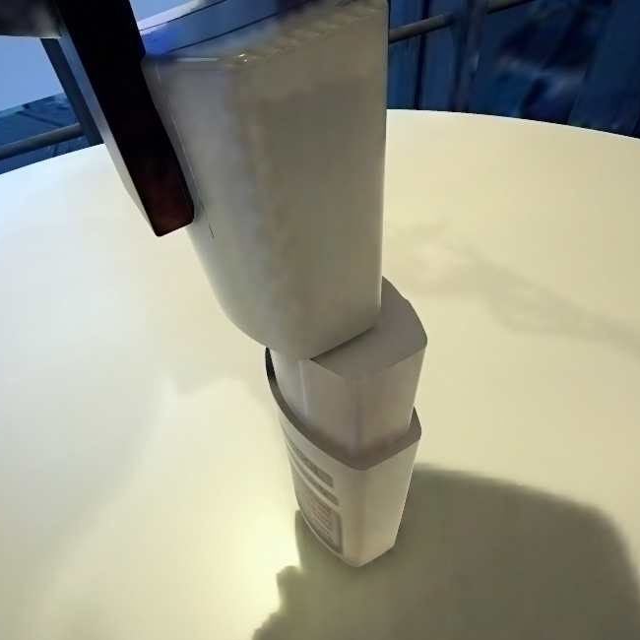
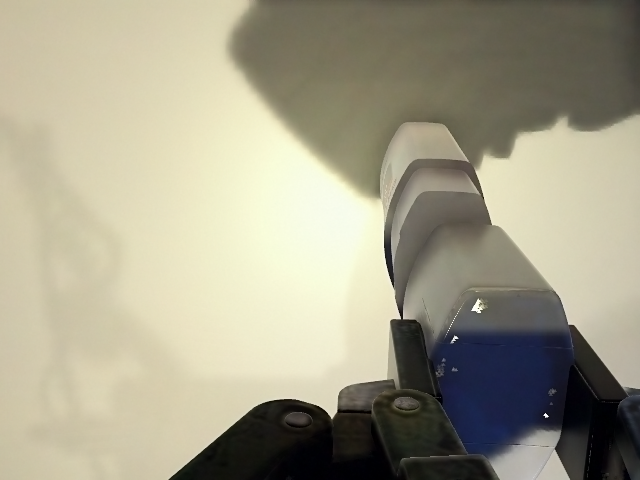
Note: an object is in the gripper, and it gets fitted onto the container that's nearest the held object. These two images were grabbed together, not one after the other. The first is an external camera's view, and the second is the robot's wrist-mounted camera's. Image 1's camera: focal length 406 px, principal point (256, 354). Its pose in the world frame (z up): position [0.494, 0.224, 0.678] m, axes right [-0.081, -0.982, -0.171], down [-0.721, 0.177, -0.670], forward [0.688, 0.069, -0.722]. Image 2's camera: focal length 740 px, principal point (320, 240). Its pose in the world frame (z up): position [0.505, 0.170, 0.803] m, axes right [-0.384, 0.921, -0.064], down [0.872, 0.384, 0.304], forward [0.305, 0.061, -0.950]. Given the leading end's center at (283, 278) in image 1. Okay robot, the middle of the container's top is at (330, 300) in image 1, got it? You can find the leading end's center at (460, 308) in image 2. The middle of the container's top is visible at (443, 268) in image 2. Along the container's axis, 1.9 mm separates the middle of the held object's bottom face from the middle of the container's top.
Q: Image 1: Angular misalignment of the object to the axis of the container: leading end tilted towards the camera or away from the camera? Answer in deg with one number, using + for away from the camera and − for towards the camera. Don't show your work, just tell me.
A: 1
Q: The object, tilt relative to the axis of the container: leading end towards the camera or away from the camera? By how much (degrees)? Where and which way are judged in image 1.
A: 1° away
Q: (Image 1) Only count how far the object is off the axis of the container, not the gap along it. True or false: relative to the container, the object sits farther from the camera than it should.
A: True
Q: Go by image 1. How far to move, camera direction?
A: 6.7 mm toward the camera.
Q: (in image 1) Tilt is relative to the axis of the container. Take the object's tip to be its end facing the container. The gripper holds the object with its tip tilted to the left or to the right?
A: The tip is tilted to the right.
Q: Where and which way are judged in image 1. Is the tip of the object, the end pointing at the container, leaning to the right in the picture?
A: Yes
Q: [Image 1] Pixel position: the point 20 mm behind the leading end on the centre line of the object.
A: (264, 188)
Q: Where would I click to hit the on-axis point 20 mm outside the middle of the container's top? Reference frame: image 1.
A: (325, 207)
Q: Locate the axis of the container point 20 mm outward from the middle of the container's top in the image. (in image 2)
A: (451, 297)
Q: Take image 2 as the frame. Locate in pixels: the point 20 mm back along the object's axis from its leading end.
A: (475, 342)
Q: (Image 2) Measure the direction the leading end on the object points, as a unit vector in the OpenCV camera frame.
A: [0.01, -0.31, 0.95]
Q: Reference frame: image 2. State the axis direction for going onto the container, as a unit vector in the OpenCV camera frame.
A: [0.06, -0.30, 0.95]
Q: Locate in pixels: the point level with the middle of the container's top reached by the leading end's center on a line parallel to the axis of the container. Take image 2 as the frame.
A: (460, 305)
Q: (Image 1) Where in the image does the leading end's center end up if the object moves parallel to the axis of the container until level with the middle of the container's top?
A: (284, 285)
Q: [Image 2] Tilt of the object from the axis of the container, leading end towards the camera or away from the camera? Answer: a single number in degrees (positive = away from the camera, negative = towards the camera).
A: -1
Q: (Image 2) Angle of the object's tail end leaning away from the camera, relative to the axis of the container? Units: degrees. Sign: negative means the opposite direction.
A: 1
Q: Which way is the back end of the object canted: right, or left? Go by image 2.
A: It's canted right.
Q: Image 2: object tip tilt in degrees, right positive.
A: -3
